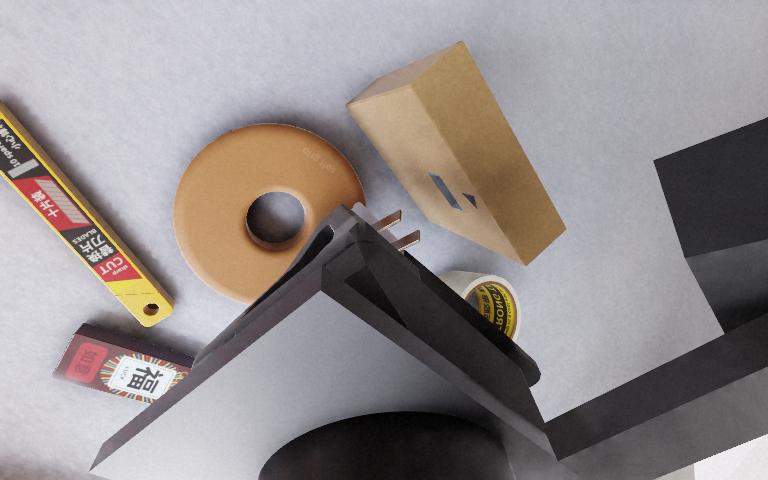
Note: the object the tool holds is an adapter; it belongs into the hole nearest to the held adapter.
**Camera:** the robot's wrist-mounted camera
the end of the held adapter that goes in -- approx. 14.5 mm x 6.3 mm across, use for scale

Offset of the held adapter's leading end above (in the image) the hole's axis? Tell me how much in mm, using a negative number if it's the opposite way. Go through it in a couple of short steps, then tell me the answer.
Leading end at (410,225), hole at (445,192)
Gap along the axis ≈ 19.7 mm
Pushed straight in, it lands at (446,193)
Its miss has a component of 1.3 px toward the bottom of the picture
Scale that way ≈ 2.48 px/mm
Offset = 1.3 / 2.48 = 0.5 mm
Answer: -0.5

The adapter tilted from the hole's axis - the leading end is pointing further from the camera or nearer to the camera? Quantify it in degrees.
Nearer, 32°

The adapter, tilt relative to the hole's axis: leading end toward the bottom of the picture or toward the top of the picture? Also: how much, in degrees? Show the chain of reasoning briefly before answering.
Leading end at (410,225)
10 mm back along its center line: (390,235)
If it were straight, that would be at (391,241)
The difference has a component of 5.4 px toward the top of the picture
At about 2.48 px/mm, that's 5.4 / 2.48 = 2.2 mm
Its back end leans asin(2.2 / 10) = 13° that way, so its leading end points toward the bottom of the picture
Answer: Down, 13°

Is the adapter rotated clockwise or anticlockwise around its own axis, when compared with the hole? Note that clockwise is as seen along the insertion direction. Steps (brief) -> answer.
Across its leading end, its midline runs from (399,213) to (420,236)
Matched to the hole, that would run from (399,211) to (420,238)
So it's rolled about 9° clockwise
Answer: Clockwise

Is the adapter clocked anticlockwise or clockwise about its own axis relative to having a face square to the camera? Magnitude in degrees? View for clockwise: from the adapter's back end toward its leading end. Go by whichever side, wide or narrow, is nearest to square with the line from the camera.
Clockwise, 35°

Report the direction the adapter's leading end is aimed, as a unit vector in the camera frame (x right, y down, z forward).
[0.79, -0.41, -0.46]

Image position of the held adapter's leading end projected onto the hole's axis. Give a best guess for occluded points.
(409,224)
